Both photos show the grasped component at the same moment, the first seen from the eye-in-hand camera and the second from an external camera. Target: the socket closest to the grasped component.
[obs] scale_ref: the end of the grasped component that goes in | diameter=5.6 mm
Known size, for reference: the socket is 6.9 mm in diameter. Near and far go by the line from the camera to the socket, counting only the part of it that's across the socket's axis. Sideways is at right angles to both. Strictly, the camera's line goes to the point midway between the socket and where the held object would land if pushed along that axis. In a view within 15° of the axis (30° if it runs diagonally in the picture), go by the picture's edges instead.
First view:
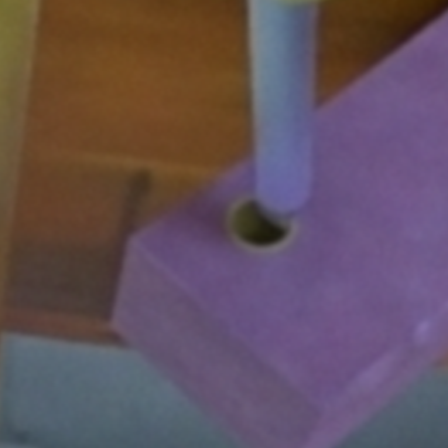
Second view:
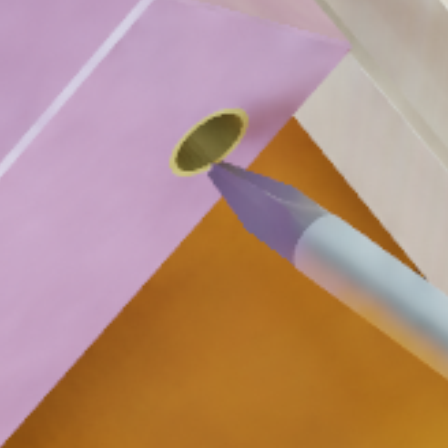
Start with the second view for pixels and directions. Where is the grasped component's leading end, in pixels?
(214,167)

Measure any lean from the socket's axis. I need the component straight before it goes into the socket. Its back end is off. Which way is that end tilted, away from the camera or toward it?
Toward the camera.

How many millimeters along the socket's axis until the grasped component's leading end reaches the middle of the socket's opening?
3.6 mm

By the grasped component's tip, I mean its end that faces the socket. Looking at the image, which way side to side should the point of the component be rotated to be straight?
Right

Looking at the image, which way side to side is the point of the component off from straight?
Left

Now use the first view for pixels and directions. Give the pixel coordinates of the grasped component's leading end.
(283,223)

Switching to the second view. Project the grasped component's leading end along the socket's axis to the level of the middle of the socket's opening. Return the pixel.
(190,138)

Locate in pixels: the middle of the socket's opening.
(209,142)

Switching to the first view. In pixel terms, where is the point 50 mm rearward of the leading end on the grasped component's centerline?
(283,65)

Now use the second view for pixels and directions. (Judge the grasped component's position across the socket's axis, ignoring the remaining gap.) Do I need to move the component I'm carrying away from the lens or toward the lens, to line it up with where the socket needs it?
I need to move it away from the lens.

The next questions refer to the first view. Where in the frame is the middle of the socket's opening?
(261,223)

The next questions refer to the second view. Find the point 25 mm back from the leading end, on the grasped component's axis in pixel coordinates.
(416,314)

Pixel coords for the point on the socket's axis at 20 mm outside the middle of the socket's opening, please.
(340,303)

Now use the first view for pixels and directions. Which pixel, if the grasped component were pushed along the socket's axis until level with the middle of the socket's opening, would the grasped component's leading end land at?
(278,237)

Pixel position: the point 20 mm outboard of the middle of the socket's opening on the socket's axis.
(287,141)

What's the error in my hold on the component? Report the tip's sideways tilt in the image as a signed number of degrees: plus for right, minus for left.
5°

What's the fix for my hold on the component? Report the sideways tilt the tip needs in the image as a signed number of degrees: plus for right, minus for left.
-5°
